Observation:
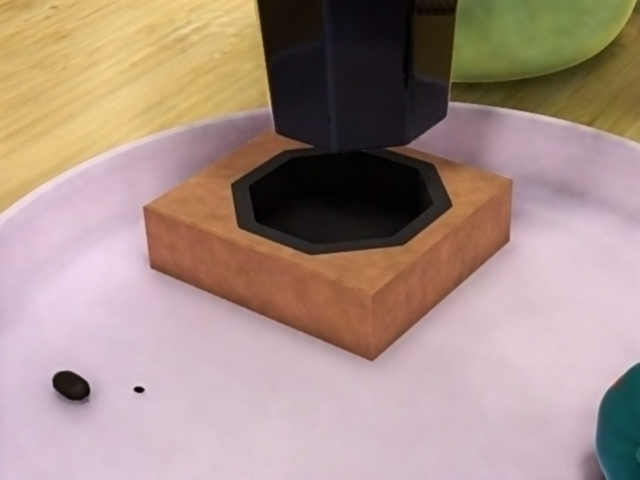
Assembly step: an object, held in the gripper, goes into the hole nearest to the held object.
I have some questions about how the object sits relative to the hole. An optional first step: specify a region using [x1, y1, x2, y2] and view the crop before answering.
[220, 0, 560, 340]
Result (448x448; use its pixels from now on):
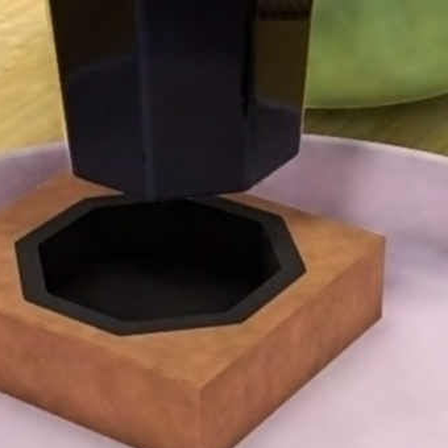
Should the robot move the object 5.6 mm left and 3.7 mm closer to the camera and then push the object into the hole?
Yes. It's already straight, so go ahead.
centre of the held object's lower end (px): [179, 146]
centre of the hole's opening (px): [157, 256]
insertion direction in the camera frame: [0.03, 0.85, 0.53]
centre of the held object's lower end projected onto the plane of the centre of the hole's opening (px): [181, 248]
